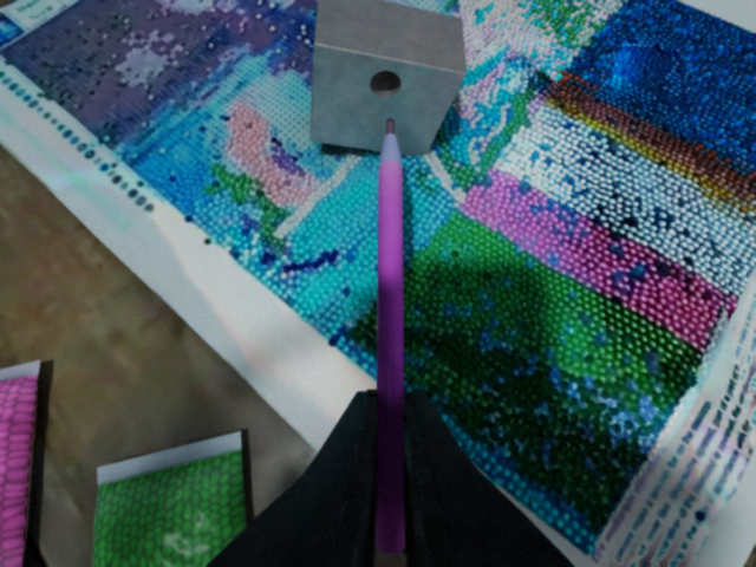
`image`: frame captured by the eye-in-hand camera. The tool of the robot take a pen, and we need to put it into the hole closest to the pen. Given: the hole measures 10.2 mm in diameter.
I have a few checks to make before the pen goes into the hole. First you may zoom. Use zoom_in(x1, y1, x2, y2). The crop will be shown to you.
zoom_in(280, 40, 460, 220)
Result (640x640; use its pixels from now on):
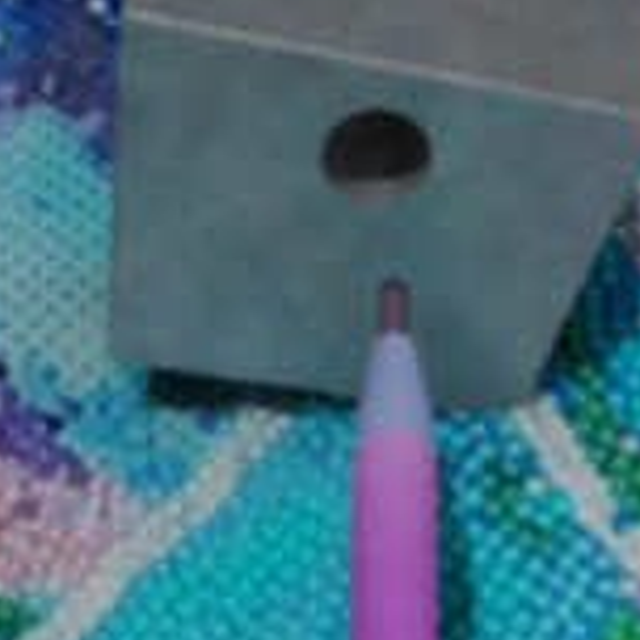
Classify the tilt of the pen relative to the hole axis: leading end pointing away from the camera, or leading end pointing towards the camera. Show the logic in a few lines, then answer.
If it were straight, the pen would be seen about 46° from end-on
It's seen about 52° from end-on
Its tail end leans 52 - 46 = 6° away from the camera, so its leading end points towards the camera
=> towards
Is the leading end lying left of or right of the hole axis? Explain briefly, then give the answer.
Leading end at [393, 286], hole at [376, 158]
Gap along the axis ≈ 15.1 mm
Pushed straight in, it lands at [393, 156]
Its miss has a component of 17.3 px right
Scale that way ≈ 10.87 px/mm
Offset = 17.3 / 10.87 = 1.6 mm
=> right
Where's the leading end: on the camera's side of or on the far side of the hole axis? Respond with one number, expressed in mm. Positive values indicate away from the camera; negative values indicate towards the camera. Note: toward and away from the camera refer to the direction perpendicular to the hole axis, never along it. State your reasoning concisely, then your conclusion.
Leading end at [393, 286], hole at [376, 158]
Gap along the axis ≈ 15.1 mm
Pushed straight in, it lands at [393, 156]
Its miss has a component of 1.5 px towards the camera
Scale that way ≈ 9.2 px/mm
Offset = 1.5 / 9.2 = 0.2 mm
=> -0.2
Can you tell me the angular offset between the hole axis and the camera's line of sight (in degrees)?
42
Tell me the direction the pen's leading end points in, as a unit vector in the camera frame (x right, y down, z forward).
[0.01, -0.97, 0.24]
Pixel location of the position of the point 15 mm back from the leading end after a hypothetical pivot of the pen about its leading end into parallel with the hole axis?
[393, 427]
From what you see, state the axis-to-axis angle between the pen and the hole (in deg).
5
